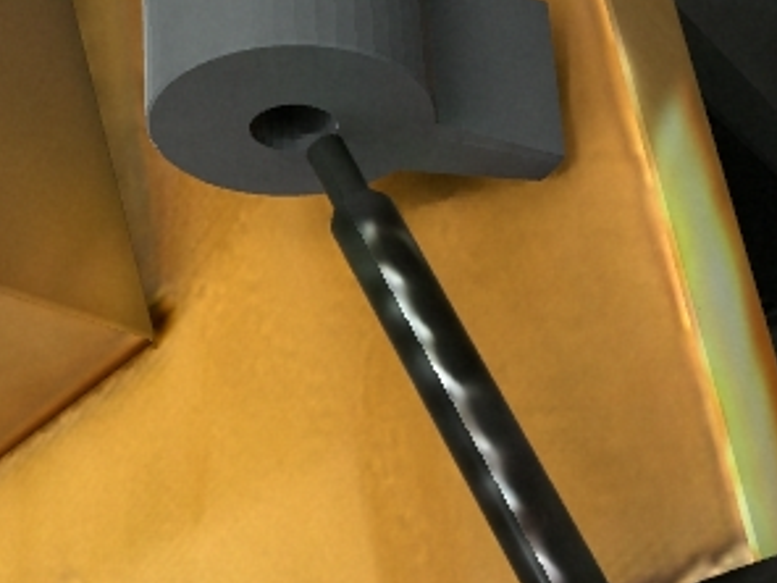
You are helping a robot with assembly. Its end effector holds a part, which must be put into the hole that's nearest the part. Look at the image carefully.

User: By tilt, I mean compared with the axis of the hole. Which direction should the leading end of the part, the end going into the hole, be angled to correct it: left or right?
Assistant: right

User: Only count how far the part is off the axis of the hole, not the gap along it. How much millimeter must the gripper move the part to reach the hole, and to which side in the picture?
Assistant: 4.4 mm to the left

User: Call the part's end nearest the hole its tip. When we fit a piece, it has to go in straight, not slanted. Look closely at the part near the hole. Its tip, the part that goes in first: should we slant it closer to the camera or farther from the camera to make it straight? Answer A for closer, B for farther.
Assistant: A

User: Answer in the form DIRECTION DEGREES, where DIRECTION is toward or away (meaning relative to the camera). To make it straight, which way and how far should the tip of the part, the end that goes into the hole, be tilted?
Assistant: toward 8

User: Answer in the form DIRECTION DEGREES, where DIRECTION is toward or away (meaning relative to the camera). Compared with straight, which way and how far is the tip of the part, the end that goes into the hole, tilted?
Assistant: away 8
